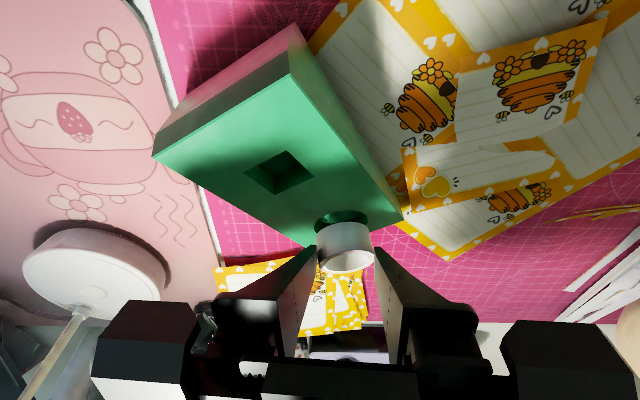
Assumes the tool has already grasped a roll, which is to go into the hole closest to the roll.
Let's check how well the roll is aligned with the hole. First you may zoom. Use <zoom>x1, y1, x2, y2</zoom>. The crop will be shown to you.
<zoom>280, 190, 380, 290</zoom>
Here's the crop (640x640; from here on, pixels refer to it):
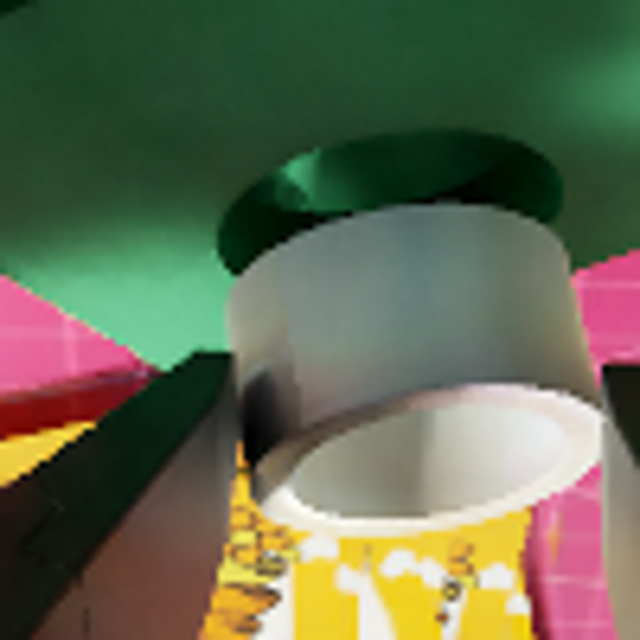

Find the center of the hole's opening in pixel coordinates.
(390, 222)

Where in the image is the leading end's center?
(396, 292)

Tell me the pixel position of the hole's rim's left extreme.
(217, 254)

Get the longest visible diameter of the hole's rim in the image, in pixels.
352

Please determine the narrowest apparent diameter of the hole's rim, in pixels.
165

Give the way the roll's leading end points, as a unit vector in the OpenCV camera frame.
[-0.13, -0.82, 0.55]

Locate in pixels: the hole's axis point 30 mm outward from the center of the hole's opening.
(443, 506)

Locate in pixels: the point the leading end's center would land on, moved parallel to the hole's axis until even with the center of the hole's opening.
(386, 238)

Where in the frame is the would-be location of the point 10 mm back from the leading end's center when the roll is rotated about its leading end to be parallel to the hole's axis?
(413, 383)

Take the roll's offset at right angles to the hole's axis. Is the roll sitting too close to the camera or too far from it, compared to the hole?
Too far

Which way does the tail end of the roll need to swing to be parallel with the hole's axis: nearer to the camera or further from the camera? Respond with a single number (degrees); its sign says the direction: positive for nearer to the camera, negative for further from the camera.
-1

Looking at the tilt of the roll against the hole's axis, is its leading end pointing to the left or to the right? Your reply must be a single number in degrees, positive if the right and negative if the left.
0
